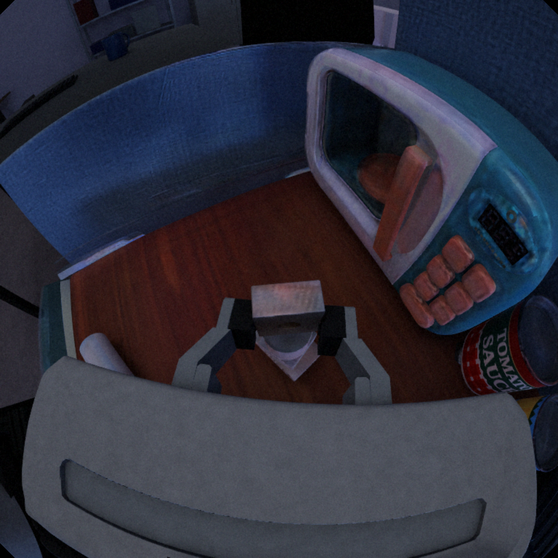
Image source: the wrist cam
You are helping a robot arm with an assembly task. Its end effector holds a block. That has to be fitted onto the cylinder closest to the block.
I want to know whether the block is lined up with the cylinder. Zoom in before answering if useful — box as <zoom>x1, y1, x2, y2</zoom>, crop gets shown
<zoom>220, 290, 320, 390</zoom>
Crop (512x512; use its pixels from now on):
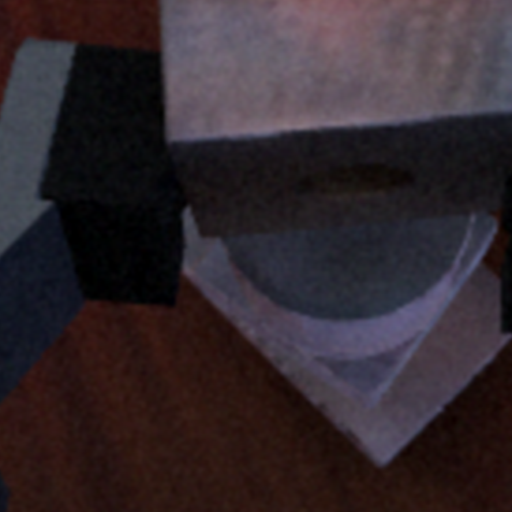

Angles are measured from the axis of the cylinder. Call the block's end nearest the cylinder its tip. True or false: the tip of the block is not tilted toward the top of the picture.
True

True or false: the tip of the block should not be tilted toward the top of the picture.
False

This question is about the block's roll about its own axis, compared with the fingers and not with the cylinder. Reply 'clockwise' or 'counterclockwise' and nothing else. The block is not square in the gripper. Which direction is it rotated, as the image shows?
counterclockwise

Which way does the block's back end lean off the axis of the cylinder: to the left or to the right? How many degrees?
1 degree right

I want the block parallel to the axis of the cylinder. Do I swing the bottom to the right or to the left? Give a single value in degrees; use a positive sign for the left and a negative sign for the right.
-1

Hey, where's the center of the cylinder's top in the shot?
x=344, y=195

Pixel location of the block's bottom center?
x=343, y=157

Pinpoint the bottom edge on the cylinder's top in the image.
x=345, y=324

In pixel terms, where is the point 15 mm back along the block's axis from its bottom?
x=344, y=104

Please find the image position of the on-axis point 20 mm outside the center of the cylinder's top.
x=343, y=143

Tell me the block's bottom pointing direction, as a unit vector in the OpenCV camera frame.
[0.02, 0.46, 0.89]

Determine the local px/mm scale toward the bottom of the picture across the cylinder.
8.7

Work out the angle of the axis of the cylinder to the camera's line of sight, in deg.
14

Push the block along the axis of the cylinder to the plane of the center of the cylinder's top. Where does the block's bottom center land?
x=344, y=199

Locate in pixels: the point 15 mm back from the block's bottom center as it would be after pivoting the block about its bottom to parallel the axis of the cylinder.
x=342, y=111
